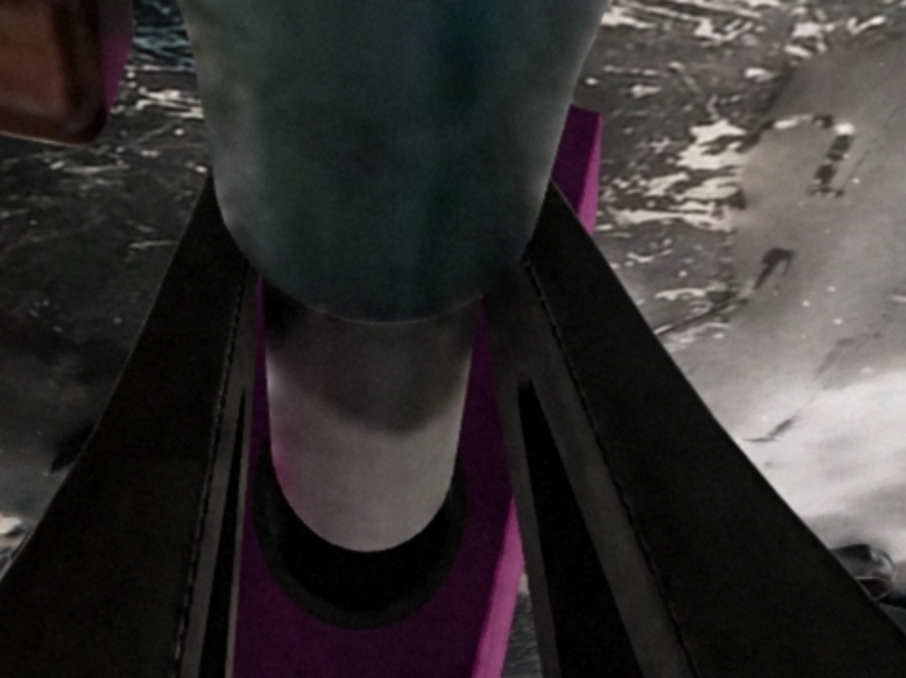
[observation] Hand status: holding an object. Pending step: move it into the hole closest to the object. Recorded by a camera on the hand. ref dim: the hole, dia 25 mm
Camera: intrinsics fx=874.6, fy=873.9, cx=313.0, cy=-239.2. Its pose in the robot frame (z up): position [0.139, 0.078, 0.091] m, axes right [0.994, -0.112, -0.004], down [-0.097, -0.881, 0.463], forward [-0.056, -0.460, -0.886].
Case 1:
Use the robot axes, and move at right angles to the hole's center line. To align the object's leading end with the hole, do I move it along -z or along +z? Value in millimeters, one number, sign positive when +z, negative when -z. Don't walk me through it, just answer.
-4
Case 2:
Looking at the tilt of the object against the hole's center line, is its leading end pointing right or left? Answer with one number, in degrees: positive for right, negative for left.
-6
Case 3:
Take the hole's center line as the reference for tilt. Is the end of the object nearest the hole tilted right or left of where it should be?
left
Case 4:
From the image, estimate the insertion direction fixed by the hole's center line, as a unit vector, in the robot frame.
[0.00, -1.00, 0.00]
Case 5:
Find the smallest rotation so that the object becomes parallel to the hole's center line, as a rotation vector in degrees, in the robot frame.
[-2, 0, 6]
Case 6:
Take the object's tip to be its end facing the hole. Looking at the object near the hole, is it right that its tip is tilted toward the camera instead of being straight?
No
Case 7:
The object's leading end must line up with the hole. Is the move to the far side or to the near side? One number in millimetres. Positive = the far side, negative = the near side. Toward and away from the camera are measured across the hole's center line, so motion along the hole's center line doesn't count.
4
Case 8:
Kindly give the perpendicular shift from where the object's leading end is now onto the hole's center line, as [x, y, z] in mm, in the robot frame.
[-2.3, 0.0, -3.9]
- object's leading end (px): x=362, y=435
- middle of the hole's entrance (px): x=358, y=486
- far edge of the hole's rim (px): x=341, y=387
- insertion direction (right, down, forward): [0.11, 0.88, 0.46]
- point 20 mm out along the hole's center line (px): x=344, y=407
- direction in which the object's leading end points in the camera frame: [0.01, 0.87, 0.50]
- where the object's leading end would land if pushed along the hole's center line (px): x=376, y=521
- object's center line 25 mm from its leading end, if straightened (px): x=342, y=312
